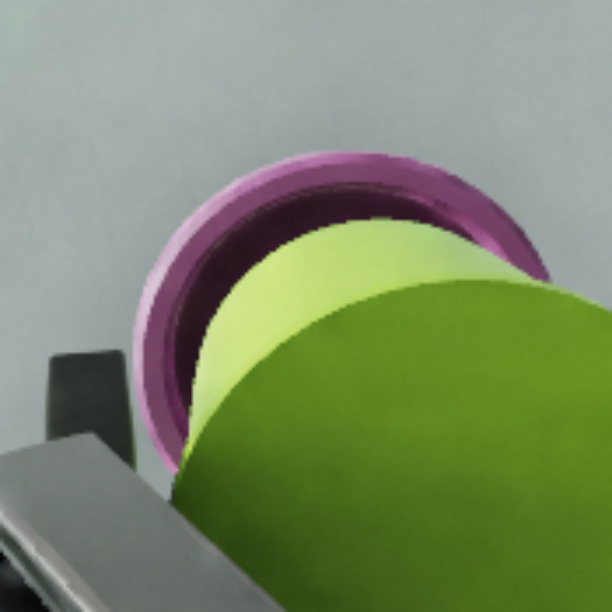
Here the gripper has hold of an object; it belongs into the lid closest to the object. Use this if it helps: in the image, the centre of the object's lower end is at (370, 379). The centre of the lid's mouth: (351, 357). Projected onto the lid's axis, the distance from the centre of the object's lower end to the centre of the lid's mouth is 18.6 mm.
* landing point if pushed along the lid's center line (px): (341, 343)
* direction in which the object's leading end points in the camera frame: [-0.07, -0.19, 0.98]
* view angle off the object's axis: 20°
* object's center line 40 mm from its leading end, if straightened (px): (456, 485)
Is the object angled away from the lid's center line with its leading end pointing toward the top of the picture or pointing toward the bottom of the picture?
up
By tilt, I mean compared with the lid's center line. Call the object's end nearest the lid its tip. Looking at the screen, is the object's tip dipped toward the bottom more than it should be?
No
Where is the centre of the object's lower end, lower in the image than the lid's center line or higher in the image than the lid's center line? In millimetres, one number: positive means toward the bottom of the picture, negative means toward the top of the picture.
-2
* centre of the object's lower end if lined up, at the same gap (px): (381, 393)
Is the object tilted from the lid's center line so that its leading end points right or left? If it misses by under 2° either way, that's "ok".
ok
